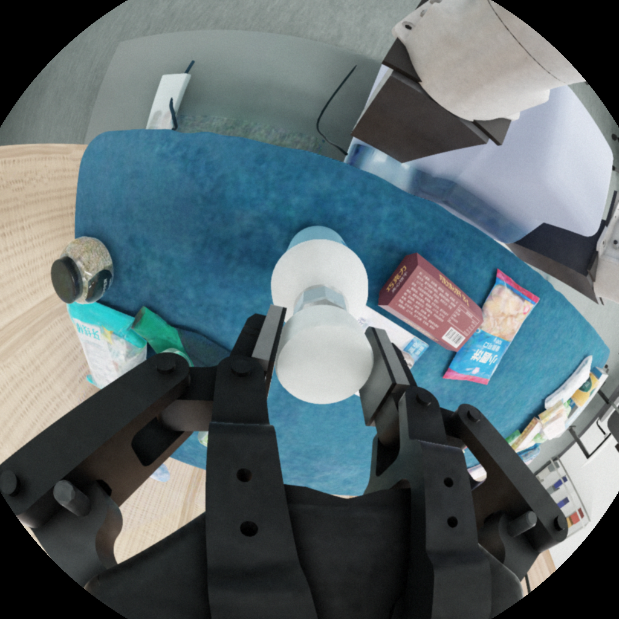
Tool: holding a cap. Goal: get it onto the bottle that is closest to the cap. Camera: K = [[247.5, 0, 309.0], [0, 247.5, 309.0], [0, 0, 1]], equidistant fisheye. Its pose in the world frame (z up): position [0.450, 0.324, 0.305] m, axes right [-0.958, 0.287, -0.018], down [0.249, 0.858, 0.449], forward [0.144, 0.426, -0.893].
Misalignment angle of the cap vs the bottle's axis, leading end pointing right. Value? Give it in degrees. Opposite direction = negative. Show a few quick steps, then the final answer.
Leading end at (321, 345)
10 mm back along its center line: (323, 358)
If it were straight, that would be at (322, 360)
The difference has a component of 1.3 px right
At about 2.62 px/mm, that's 1.3 / 2.62 = 0.5 mm
Its tail end leans asin(0.5 / 10) = 3° that way, so its leading end points left
Answer: -3
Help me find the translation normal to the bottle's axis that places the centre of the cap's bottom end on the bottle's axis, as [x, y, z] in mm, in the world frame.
[0.6, 4.4, 0.0]
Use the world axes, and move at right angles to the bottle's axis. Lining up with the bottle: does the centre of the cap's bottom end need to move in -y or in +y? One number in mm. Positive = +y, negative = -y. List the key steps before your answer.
Move right ≈ 0.4 mm, along [-0.97, 0.22, 0.00]
Move away from the camera ≈ 4.4 mm, along [0.22, 0.97, 0.00]
y: 0.4 × 0.22 + 4.4 × 0.97 = 4.4 mm
Answer: 4.4
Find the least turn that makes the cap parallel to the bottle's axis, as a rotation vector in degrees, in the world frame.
[-5, 4, 0]
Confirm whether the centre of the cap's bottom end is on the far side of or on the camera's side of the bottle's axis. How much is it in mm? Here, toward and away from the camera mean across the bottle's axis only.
camera's side, 4.4 mm
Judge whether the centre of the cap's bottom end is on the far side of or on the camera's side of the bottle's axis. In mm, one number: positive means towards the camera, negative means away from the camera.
4.4
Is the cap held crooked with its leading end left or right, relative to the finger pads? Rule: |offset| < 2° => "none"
none
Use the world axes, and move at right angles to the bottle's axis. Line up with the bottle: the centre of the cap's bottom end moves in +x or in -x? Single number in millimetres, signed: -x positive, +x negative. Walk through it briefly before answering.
Move right ≈ 0.4 mm, along [-0.97, 0.22, 0.00]
Move away from the camera ≈ 4.4 mm, along [0.22, 0.97, 0.00]
x: 0.4 × -0.97 + 4.4 × 0.22 = 0.6 mm
Answer: -0.6
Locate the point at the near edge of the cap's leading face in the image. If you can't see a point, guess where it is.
(319, 304)
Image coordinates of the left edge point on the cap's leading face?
(278, 348)
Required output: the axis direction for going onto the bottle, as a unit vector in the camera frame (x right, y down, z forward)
[0.02, -0.45, 0.89]
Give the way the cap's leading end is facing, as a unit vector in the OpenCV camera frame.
[-0.03, -0.35, 0.93]
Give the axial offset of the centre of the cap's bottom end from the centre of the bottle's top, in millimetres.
26.5 mm
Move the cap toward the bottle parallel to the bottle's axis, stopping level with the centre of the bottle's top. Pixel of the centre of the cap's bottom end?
(320, 315)
